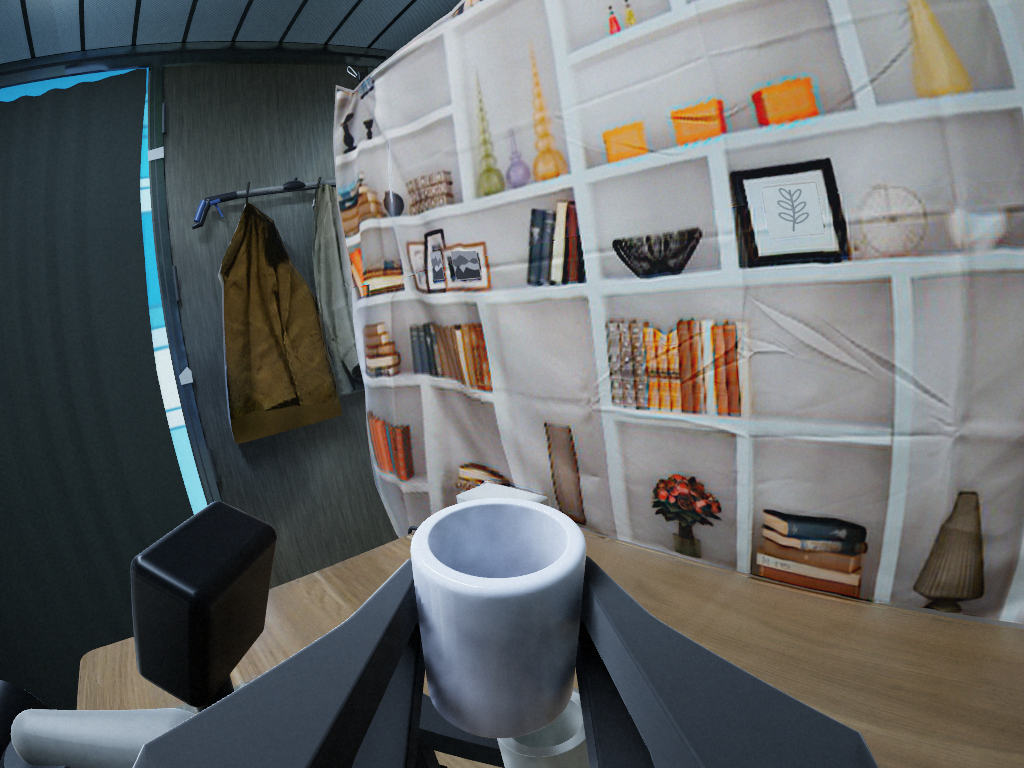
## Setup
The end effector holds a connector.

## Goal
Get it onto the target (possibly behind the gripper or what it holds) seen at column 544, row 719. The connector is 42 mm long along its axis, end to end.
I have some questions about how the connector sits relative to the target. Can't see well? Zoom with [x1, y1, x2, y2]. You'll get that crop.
[300, 348, 720, 768]
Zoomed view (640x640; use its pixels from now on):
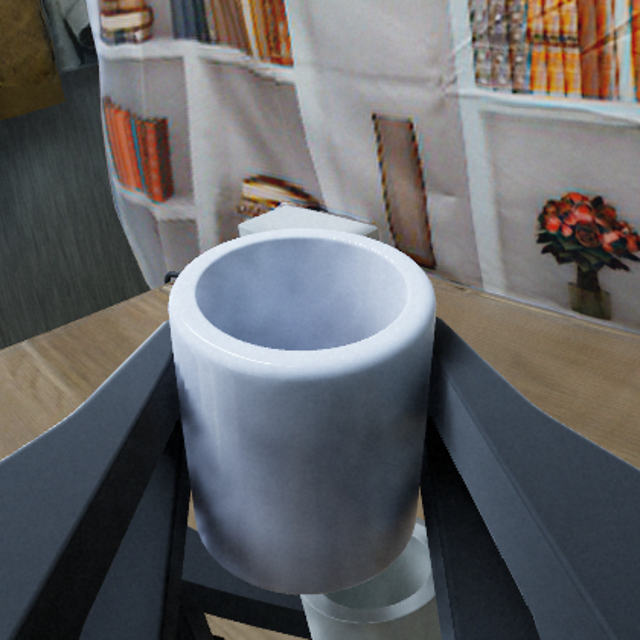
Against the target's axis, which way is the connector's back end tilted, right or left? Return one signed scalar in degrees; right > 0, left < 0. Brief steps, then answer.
Bottom at [305, 513]
30 mm back along its center line: [303, 364]
If it were straight, that would be at [269, 352]
The difference has a component of 30.9 px right
At about 7.52 px/mm, that's 30.9 / 7.52 = 4.1 mm
Its back end leans asin(4.1 / 30) = 8° that way, so its bottom points left
Final answer: 8
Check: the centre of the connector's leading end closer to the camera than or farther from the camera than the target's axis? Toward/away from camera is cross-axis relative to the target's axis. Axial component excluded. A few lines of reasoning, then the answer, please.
Bottom at [305, 513], target at [372, 566]
Gap along the axis ≈ 19.0 mm
Pushed straight on, it lands at [324, 592]
Its miss has a component of 16.2 px closer to the camera
Scale that way ≈ 4.09 px/mm
Offset = 16.2 / 4.09 = 4.0 mm
Final answer: closer
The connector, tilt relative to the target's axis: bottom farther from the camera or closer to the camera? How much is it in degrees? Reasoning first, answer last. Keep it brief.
If it were straight, the connector would be seen about 49° from end-on
It's seen about 41° from end-on
Its back end leans 49 - 41 = 8° closer to the camera, so its bottom points farther from the camera
Final answer: farther, 8°
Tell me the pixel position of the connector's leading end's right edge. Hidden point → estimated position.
[413, 500]
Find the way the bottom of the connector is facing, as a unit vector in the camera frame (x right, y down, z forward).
[0.00, 0.96, 0.27]
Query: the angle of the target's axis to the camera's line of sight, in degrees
44°
